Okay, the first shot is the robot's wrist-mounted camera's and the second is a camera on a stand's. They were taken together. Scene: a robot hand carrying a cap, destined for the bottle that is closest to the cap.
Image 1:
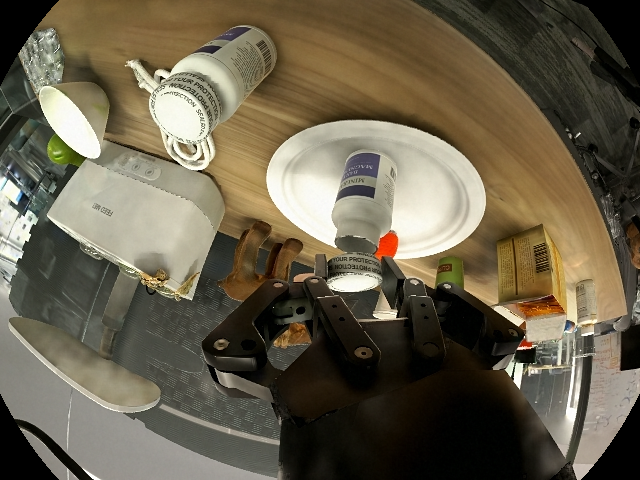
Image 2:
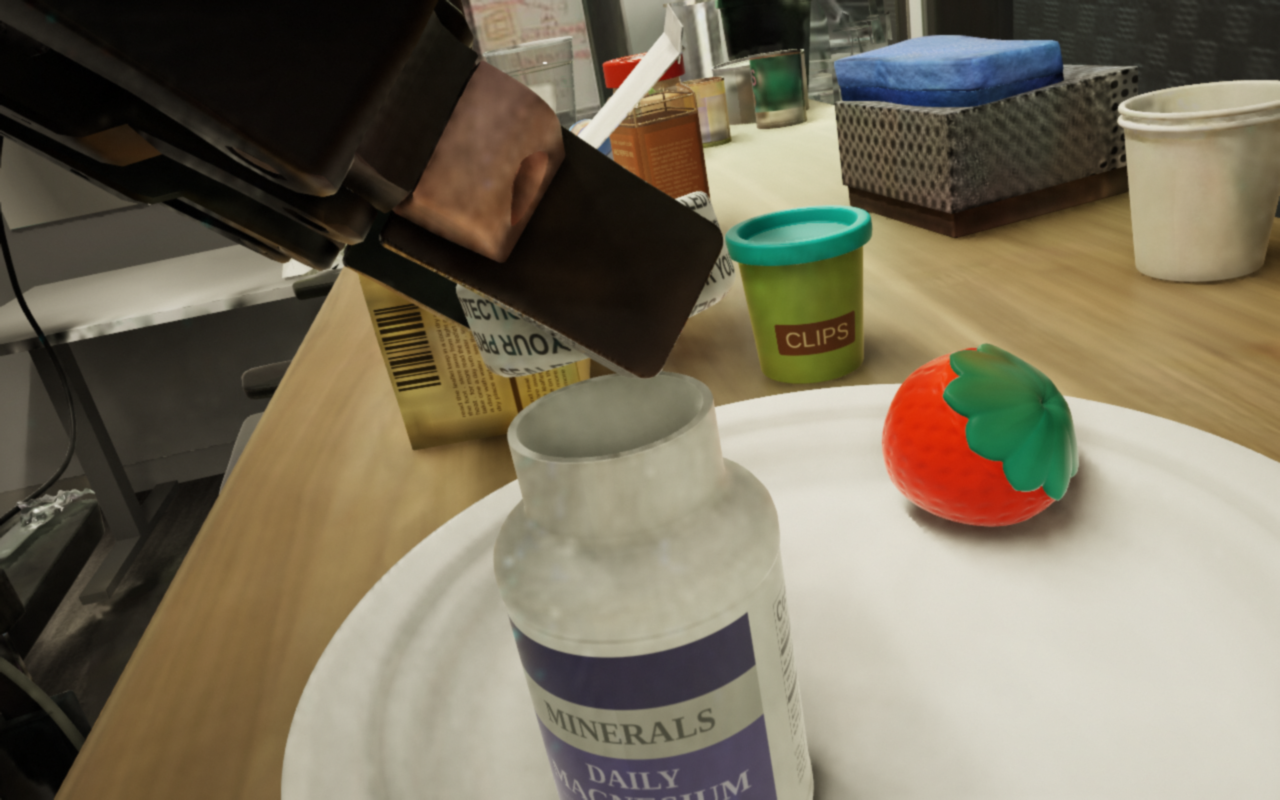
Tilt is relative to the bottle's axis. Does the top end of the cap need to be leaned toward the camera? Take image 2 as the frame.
Yes

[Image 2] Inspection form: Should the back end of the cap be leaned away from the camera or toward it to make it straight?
The back end should be leaned 12° toward the camera.

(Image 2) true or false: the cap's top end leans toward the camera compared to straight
false

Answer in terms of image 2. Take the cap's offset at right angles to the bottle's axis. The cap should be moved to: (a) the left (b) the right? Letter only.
a

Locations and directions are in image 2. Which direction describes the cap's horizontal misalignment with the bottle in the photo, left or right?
Right

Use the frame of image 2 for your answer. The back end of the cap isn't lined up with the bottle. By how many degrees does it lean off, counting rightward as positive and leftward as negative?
-9°

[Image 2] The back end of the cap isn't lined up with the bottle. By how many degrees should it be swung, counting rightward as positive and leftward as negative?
+9°

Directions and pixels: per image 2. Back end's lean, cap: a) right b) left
b

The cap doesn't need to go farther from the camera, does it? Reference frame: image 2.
No, it doesn't.

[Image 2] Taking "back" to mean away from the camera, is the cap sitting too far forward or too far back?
too far back
